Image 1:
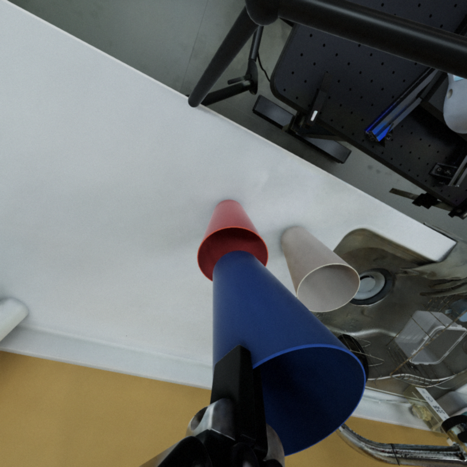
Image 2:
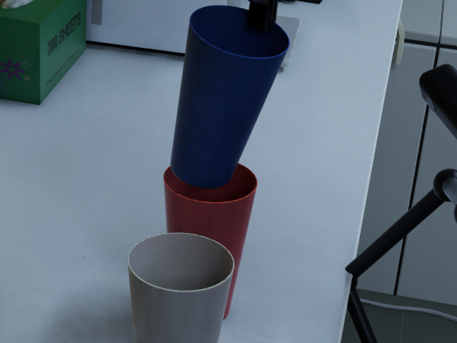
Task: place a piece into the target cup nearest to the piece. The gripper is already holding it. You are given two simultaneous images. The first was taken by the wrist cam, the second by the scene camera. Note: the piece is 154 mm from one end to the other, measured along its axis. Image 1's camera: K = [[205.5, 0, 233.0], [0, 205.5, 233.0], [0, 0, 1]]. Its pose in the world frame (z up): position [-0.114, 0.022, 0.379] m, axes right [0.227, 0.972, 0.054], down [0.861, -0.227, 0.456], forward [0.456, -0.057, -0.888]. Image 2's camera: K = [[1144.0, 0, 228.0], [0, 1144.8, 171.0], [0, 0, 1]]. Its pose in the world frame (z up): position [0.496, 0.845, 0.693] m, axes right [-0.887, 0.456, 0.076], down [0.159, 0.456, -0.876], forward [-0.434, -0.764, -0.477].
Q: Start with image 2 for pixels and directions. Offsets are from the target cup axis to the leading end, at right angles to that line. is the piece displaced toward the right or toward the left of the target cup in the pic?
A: toward the left

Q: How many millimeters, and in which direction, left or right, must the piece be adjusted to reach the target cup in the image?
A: 10 mm, right

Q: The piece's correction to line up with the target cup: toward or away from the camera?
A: Away

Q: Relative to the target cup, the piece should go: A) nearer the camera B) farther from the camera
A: B

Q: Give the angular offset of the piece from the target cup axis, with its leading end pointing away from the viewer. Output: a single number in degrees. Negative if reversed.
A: 5.8

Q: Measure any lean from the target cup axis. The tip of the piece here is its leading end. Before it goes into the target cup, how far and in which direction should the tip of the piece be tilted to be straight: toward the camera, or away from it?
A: 5.8° toward the camera
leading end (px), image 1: (236, 271)
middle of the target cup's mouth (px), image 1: (233, 258)
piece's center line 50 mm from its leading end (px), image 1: (246, 295)
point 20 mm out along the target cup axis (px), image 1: (233, 268)
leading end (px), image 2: (200, 170)
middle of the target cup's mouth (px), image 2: (210, 179)
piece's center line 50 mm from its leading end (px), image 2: (212, 127)
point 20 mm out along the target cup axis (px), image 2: (212, 161)
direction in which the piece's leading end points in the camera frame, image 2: [-0.24, 0.80, 0.55]
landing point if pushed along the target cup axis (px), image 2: (199, 181)
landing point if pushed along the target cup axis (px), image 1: (235, 265)

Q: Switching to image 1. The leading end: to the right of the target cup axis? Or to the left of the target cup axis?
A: right

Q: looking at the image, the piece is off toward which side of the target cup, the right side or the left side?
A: the right side
